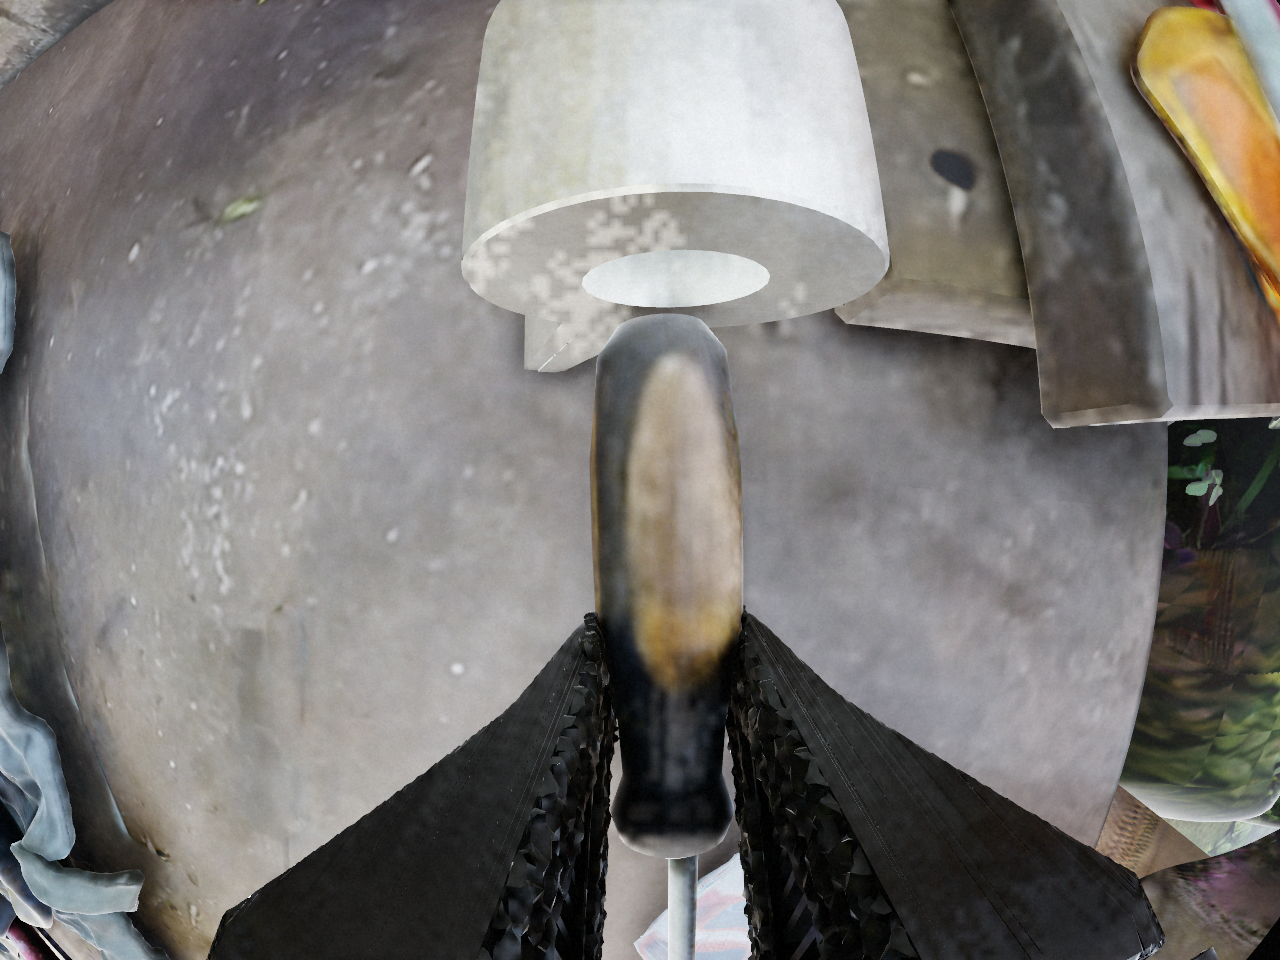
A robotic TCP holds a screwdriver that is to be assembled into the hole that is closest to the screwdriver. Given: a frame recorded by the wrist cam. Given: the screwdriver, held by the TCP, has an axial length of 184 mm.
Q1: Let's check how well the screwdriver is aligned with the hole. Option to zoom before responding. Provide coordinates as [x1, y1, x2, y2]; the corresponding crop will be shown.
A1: [400, 40, 1160, 800]
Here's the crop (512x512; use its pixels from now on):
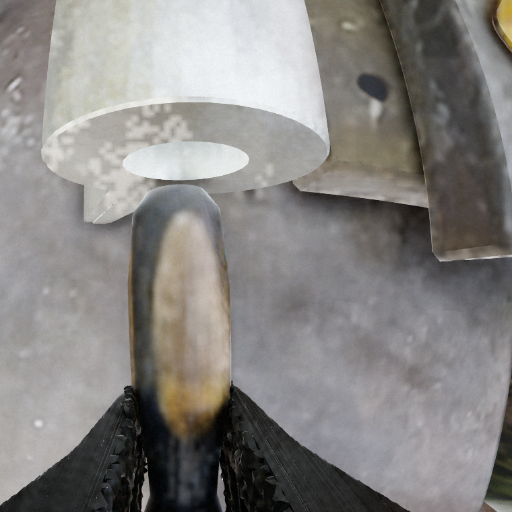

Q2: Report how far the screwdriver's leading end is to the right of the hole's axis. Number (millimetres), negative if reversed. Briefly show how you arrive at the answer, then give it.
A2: Leading end at (176, 190), hole at (185, 163)
Gap along the axis ≈ 2.1 mm
Pushed straight in, it lands at (175, 182)
Its miss has a component of 10.5 px to the left
Scale that way ≈ 4.41 px/mm
Offset = 10.5 / 4.41 = 2.4 mm
Answer: -2.4

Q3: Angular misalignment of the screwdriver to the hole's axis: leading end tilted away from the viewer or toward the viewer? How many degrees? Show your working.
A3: Leading end at (176, 190)
50 mm back along its center line: (180, 398)
If it were straight, that would be at (178, 393)
The difference has a component of 6.2 px toward the viewer
At about 1.17 px/mm, that's 6.2 / 1.17 = 5.3 mm
Its rear end leans asin(5.3 / 50) = 6° that way, so its leading end points away from the viewer
Answer: away, 6°

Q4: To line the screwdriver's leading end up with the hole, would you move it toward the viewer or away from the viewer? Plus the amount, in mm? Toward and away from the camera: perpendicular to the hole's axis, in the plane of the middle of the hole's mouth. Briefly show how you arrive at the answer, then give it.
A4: Leading end at (176, 190), hole at (185, 163)
Gap along the axis ≈ 2.1 mm
Pushed straight in, it lands at (175, 182)
Its miss has a component of 18.5 px away from the viewer
Scale that way ≈ 1.21 px/mm
Offset = 18.5 / 1.21 = 15.3 mm
Answer: toward, 15.3 mm

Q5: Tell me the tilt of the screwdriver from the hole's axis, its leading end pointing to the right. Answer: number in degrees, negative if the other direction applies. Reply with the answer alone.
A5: -1

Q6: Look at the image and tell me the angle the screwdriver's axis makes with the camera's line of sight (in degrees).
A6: 70°

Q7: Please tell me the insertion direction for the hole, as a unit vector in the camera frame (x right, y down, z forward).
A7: [-0.01, -1.00, -0.03]

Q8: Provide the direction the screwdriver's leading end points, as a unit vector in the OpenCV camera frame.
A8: [-0.02, -1.00, 0.07]

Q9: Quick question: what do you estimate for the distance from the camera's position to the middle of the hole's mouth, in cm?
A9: 8.2 cm

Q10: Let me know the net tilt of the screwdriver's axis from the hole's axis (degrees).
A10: 6°
